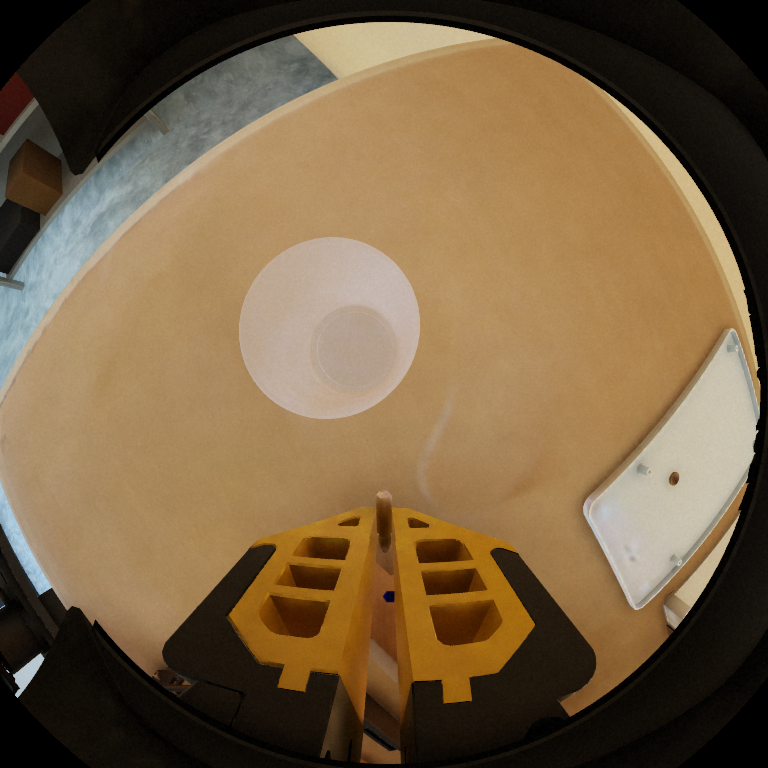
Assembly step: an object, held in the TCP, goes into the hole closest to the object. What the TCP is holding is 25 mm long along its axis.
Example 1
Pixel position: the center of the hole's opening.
(390, 596)
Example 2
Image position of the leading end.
(385, 551)
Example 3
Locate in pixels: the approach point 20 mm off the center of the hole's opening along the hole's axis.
(391, 565)
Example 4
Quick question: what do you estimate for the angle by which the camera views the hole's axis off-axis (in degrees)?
31
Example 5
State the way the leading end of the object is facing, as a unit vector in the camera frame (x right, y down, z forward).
[0.02, 0.92, 0.40]
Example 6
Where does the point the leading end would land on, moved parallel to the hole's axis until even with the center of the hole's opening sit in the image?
(385, 589)
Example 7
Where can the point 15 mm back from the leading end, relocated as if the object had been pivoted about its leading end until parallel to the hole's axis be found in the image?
(385, 519)
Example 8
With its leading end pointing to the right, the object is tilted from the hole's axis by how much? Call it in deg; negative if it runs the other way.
1
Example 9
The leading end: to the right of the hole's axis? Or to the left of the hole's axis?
Left
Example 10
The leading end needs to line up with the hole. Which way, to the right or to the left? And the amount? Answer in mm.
2.1 mm right
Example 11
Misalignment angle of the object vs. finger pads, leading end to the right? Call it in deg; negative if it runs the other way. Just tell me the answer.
1
